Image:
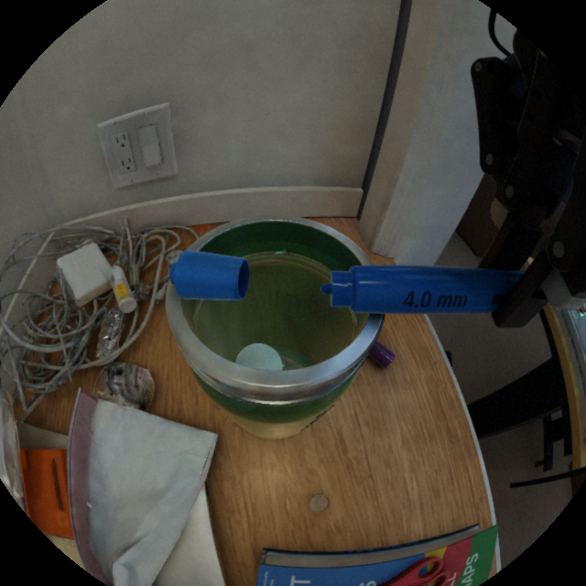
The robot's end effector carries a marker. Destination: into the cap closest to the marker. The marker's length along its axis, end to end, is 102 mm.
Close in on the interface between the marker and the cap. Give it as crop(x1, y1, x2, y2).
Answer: crop(220, 160, 470, 410)
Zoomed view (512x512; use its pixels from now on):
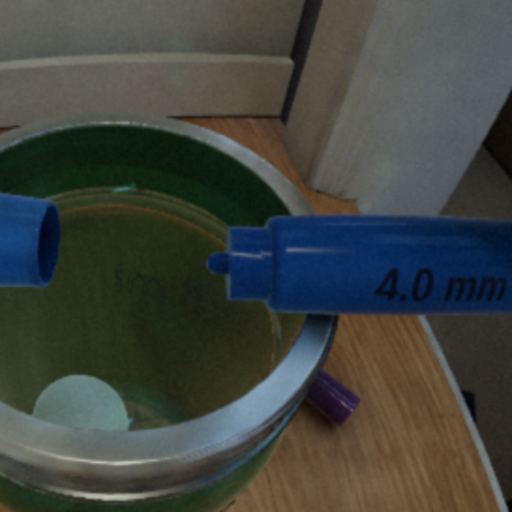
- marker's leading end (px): (206, 263)

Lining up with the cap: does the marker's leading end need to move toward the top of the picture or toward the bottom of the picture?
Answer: up
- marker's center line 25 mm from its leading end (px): (350, 264)

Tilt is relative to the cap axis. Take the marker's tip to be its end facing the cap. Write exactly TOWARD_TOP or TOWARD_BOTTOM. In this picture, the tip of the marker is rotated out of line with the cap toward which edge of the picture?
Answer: TOWARD_BOTTOM

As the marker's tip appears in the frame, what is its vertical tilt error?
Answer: Tip tilted down

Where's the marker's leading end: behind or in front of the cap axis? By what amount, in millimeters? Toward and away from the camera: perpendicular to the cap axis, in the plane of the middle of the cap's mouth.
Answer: 3.4 mm behind
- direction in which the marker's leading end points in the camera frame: [-1.00, -0.01, 0.08]
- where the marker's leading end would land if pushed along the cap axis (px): (54, 248)
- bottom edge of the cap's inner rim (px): (45, 283)
